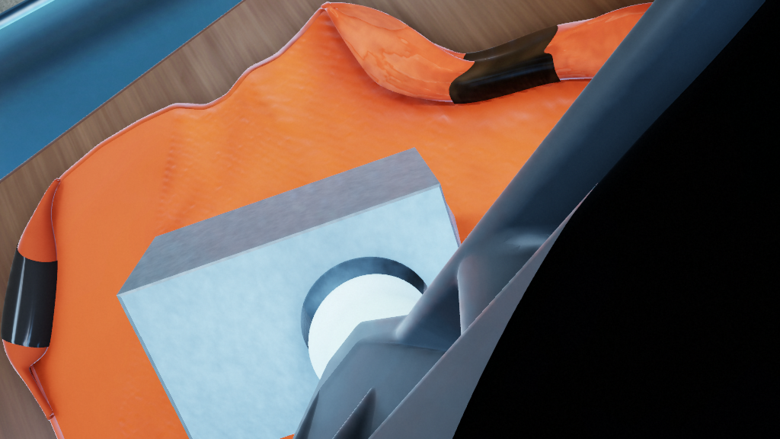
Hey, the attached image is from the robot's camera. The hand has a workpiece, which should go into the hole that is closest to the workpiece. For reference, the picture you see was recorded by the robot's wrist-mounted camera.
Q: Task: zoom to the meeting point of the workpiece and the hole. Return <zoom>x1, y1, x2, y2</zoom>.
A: <zoom>260, 160, 530, 430</zoom>
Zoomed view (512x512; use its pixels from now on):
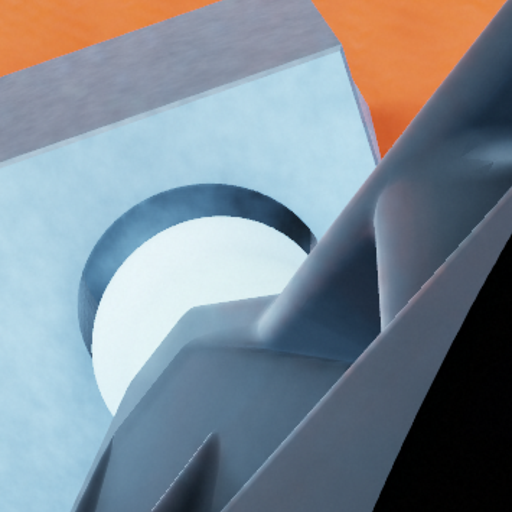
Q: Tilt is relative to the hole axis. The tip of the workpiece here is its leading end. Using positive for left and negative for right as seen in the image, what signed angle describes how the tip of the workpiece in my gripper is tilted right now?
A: 11.0°
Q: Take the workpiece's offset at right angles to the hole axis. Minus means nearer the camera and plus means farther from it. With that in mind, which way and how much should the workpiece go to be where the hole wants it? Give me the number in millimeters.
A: -1 mm
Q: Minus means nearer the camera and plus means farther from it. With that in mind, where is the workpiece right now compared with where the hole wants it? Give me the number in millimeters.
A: +1 mm
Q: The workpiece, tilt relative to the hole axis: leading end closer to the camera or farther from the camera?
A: Farther
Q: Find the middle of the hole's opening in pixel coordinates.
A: (206, 303)
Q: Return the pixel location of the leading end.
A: (214, 337)
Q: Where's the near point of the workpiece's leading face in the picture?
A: (188, 218)
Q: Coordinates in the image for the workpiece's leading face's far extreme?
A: (238, 453)
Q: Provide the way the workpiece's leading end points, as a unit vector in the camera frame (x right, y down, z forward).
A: [-0.27, -0.10, 0.96]
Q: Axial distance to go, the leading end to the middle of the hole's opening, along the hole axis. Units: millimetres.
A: 8 mm
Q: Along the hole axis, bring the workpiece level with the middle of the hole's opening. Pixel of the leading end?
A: (208, 308)
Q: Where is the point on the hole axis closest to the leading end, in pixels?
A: (211, 332)
